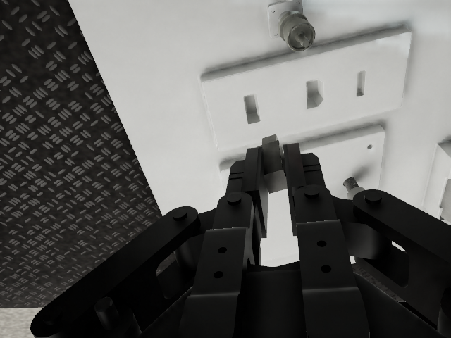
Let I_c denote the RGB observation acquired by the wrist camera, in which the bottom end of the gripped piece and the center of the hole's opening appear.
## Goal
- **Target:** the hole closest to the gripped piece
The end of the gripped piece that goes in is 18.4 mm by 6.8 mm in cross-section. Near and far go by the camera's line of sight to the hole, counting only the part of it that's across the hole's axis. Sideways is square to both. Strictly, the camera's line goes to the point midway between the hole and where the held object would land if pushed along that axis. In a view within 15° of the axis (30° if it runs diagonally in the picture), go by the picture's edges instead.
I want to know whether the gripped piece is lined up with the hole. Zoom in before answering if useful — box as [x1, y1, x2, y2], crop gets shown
[190, 40, 390, 240]
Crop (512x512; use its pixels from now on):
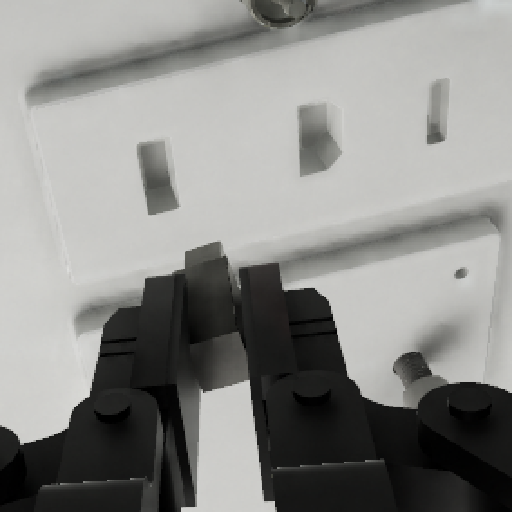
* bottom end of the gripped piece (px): (218, 287)
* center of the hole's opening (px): (159, 177)
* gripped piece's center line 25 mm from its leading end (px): (220, 360)
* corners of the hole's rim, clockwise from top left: (136, 144), (170, 136), (180, 208), (148, 215)
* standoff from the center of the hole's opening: 47.9 mm

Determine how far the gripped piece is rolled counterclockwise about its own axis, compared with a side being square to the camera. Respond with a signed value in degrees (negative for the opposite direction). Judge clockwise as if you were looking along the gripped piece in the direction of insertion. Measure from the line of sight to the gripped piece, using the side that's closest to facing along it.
18

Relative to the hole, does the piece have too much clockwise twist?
No.

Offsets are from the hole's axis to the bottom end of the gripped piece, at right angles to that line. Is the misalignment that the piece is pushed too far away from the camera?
No

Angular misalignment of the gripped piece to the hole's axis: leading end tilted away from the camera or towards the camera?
away

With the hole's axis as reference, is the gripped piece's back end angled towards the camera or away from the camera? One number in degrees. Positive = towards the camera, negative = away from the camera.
14

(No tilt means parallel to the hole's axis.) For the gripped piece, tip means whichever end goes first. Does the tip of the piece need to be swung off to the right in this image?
No.

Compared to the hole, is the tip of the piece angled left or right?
Right.
